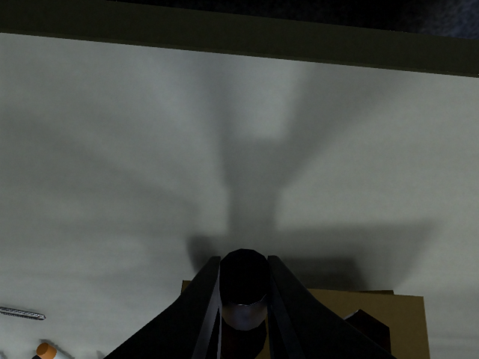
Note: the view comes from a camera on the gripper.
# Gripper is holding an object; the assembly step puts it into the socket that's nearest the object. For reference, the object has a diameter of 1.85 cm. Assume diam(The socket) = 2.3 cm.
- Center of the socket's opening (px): (235, 331)
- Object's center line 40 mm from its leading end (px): (244, 279)
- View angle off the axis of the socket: 9 degrees
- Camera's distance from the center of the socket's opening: 15.3 cm
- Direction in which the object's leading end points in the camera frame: [0.01, 0.47, 0.88]
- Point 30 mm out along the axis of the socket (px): (223, 323)
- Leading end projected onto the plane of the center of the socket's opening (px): (244, 305)
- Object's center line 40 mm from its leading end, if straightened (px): (228, 284)
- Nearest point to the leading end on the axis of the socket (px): (235, 330)

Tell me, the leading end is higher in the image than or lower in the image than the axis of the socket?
Higher

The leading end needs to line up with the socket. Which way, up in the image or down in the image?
Down

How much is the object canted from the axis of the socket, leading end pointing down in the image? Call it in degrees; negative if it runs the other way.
2

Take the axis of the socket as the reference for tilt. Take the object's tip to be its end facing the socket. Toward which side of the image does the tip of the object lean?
Left

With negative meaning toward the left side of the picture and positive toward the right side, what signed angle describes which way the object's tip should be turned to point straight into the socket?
+6°

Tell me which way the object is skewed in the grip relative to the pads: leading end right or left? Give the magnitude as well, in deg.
0 degrees
